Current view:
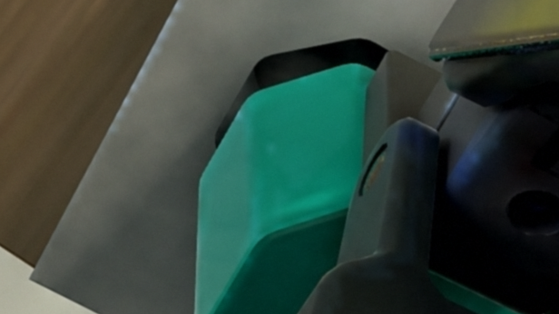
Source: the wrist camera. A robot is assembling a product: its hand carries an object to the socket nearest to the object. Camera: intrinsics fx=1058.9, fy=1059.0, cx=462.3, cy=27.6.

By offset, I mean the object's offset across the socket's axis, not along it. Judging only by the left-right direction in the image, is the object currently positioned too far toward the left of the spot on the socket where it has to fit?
Yes
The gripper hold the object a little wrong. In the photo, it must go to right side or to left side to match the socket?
Right side
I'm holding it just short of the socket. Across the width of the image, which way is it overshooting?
To the left.
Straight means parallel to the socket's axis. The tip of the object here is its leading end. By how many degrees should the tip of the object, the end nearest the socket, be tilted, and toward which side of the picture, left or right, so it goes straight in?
14.6° to the right
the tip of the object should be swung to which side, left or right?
right
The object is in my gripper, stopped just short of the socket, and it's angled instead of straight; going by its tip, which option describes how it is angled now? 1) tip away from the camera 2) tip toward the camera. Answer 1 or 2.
1
